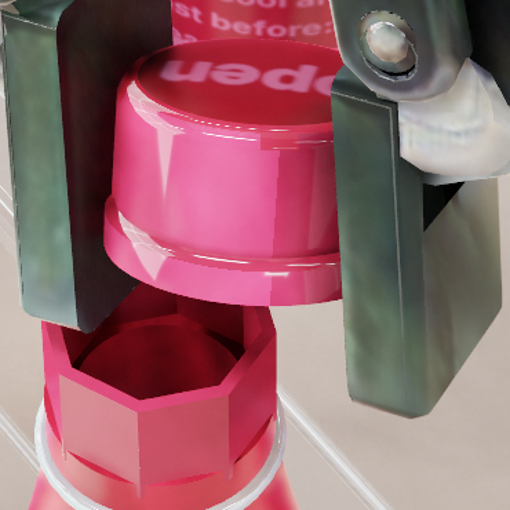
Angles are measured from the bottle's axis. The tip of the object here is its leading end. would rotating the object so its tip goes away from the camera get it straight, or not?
yes

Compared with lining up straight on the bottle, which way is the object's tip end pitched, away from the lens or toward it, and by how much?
Toward the lens, 28°

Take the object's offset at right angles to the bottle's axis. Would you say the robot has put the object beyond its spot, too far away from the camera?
No

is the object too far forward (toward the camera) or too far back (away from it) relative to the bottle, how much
too far forward, 4.0 mm

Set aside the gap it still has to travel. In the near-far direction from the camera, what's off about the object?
It's too near the camera.

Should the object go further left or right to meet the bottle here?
left

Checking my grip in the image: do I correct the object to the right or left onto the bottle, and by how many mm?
Left, 9.6 mm

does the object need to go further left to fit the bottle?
yes

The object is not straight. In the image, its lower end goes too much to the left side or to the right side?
left
